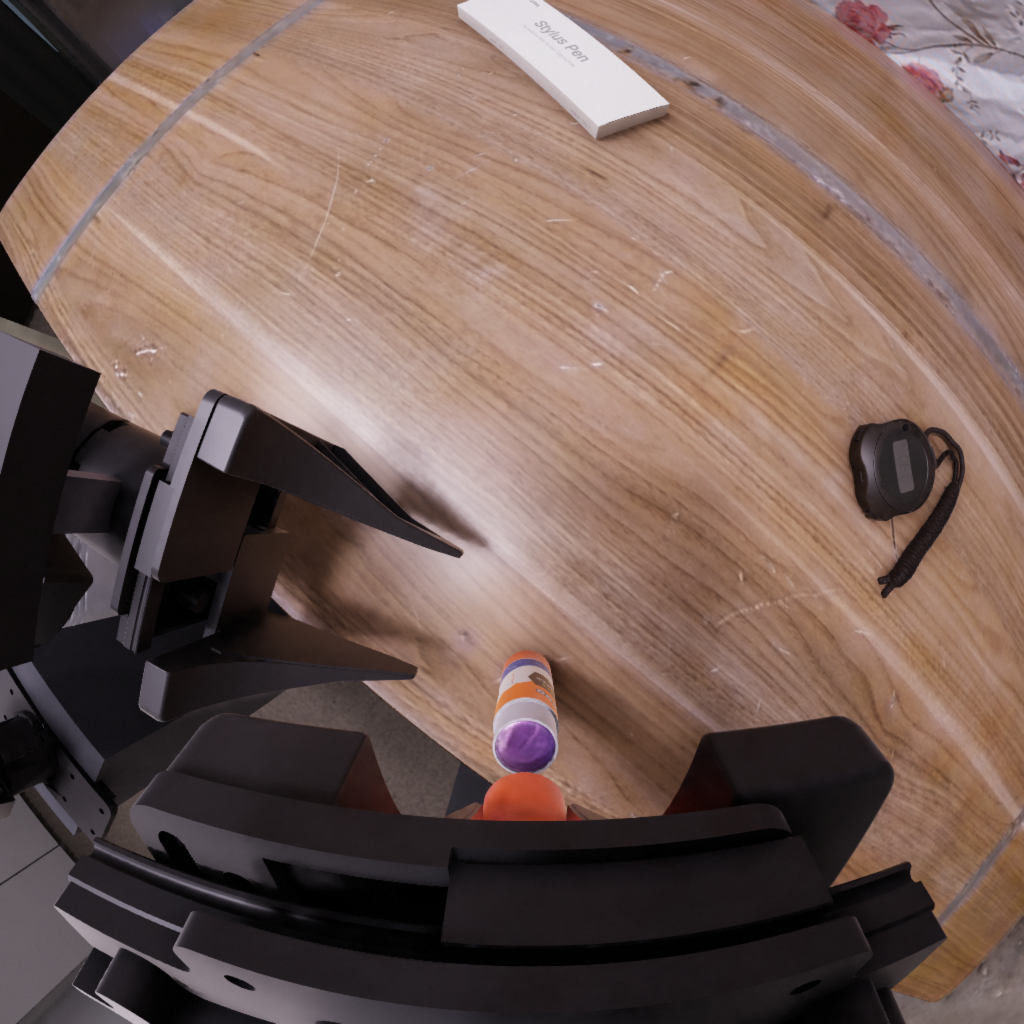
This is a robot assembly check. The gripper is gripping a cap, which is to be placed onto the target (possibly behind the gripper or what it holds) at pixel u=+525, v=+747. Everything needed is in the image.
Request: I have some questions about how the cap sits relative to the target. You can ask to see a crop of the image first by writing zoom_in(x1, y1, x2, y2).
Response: zoom_in(430, 680, 610, 860)
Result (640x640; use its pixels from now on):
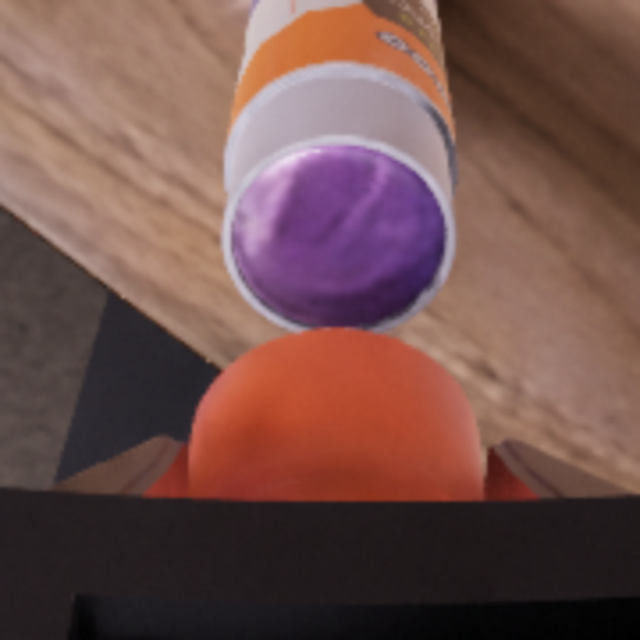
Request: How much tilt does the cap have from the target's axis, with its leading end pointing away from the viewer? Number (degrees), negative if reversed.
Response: +1
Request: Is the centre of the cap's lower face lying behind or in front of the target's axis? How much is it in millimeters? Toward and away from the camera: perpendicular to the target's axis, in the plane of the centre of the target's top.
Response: 11.0 mm behind
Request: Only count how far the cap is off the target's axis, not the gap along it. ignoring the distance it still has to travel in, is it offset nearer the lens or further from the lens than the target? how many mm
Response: further from the lens, 11.0 mm
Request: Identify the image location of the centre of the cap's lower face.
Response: [334, 448]
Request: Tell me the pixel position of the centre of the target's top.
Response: [339, 241]
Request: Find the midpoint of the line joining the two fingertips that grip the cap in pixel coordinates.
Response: [324, 478]
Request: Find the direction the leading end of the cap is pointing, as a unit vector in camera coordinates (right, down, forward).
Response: [0.02, 0.03, 1.00]
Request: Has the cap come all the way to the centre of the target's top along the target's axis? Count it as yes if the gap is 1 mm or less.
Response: No
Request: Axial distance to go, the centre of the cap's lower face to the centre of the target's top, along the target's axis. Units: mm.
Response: 24.3 mm
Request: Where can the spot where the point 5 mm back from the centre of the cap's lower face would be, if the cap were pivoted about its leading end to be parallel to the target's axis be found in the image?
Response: [334, 476]
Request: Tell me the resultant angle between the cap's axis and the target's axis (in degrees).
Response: 1
